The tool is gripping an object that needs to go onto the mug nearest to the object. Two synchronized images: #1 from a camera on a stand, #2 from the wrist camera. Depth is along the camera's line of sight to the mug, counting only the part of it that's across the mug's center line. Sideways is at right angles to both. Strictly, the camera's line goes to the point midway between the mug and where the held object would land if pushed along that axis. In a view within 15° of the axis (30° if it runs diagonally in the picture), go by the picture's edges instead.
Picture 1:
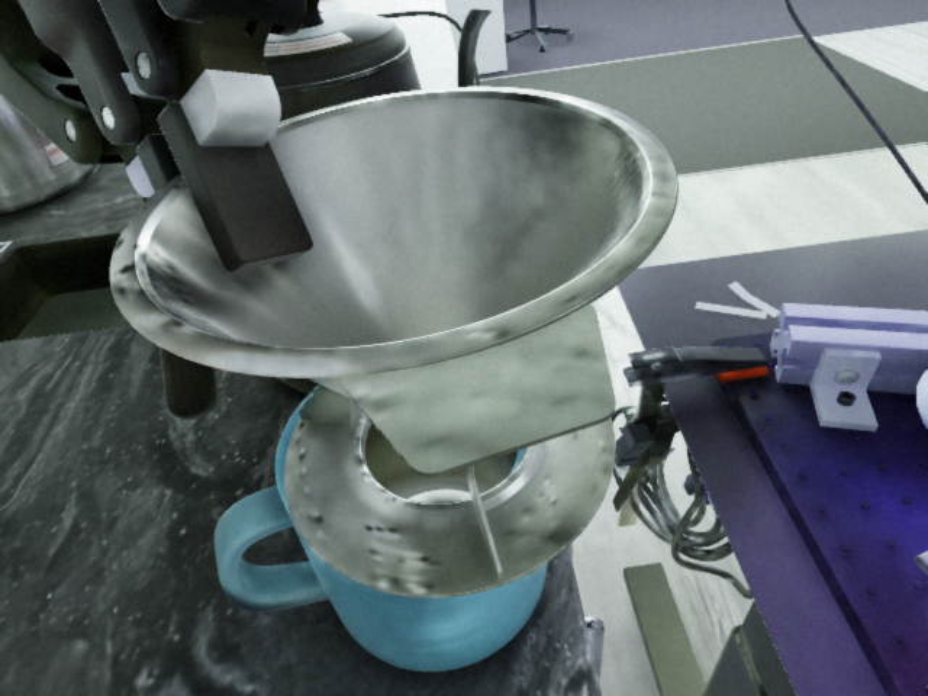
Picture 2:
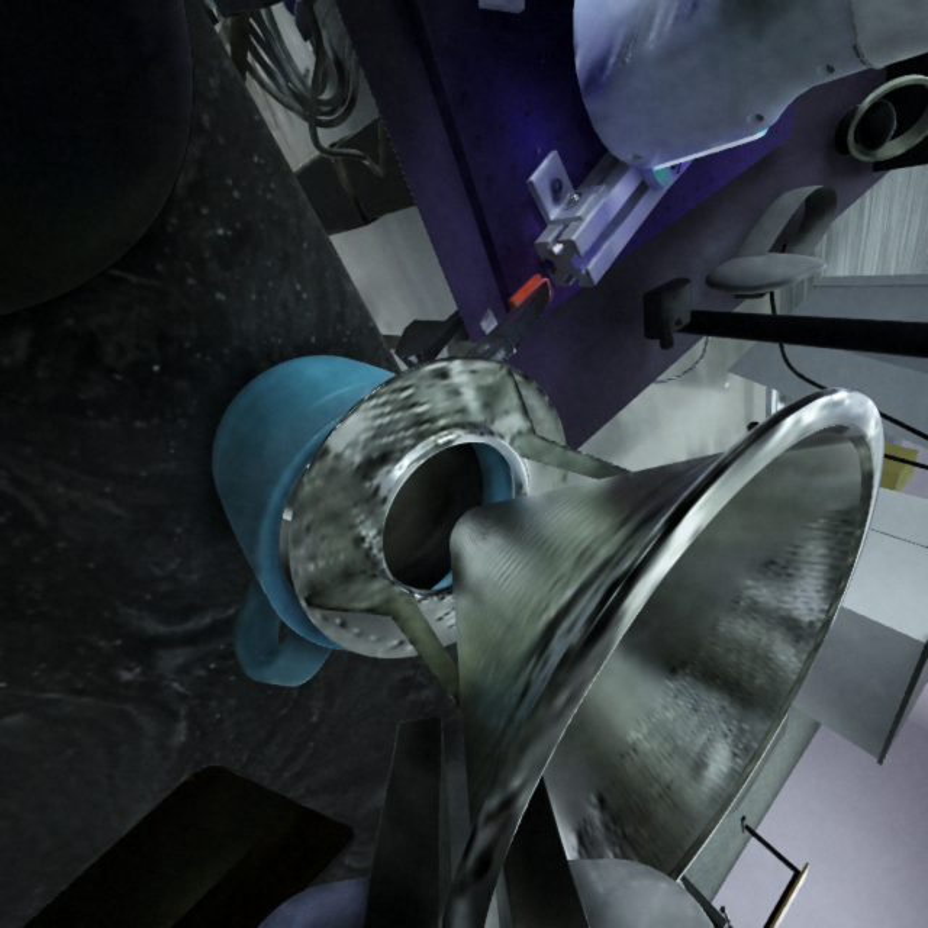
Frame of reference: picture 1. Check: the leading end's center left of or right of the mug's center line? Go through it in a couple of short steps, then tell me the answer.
Leading end at (447, 436), mug at (405, 430)
Gap along the axis ≈ 1.9 mm
Pushed straight on, it lands at (448, 440)
Its miss has a component of 39.5 px right
Scale that way ≈ 3.28 px/mm
Offset = 39.5 / 3.28 = 12.0 mm
Answer: right
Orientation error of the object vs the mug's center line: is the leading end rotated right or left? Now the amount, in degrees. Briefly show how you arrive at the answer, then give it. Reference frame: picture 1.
Leading end at (447, 436)
50 mm back along its center line: (418, 305)
If it were straight, that would be at (420, 302)
The difference has a component of 2.4 px left
At about 4.13 px/mm, that's 2.4 / 4.13 = 0.6 mm
Its back end leans asin(0.6 / 50) = 1° that way, so its leading end points right
Answer: right, 1 deg
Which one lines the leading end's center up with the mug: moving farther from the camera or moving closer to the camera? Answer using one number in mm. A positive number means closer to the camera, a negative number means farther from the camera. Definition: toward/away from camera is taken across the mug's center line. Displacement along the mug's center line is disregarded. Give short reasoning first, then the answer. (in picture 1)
Picture 1: leading end at (447, 436), mug at (405, 430)
Picture 2: leading end at (453, 517), mug at (408, 530)
Let g be the gap along the axis, d the offset away from picture 1's camera, and s the offset to the right in picture 1
s ≈ 12.0 mm
In picture 1 it looks -5.1 mm out along the axis: 0.68 g + 0.73 d - 0.04 s = -5.1
In picture 2 it looks 7.7 mm out along the axis: 0.62 g - 0.78 d + 0.02 s = 7.7
Solving: g = 1.9 mm, d = -8.1 mm
Answer: -8.1
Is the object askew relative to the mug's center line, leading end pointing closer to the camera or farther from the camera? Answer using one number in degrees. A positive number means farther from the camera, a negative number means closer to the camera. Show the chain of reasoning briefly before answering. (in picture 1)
If it were straight, the object would be seen about 41° from end-on
It's seen about 40° from end-on
Its back end leans 41 - 40 = 1° closer to the camera, so its leading end points farther from the camera
Answer: 1
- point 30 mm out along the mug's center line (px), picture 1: (385, 359)
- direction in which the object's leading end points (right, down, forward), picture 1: [0.12, 0.74, 0.67]
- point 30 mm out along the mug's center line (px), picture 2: (466, 581)
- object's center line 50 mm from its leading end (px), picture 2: (576, 609)
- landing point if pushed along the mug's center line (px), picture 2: (449, 514)
